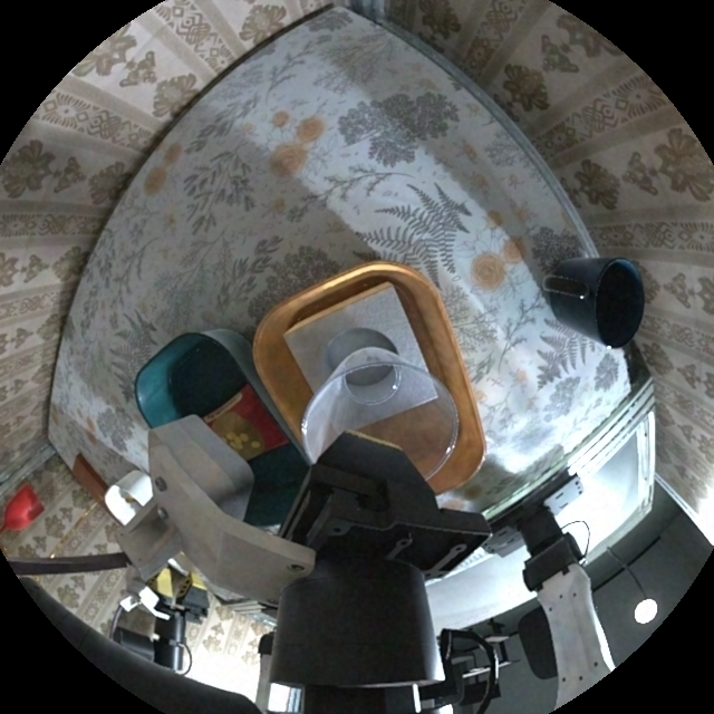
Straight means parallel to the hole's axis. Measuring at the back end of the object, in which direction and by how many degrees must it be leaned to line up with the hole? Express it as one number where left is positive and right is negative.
+3°
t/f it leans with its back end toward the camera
true
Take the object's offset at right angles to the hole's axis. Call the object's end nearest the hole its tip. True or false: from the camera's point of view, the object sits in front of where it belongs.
False
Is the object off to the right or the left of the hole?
It's off to the right.
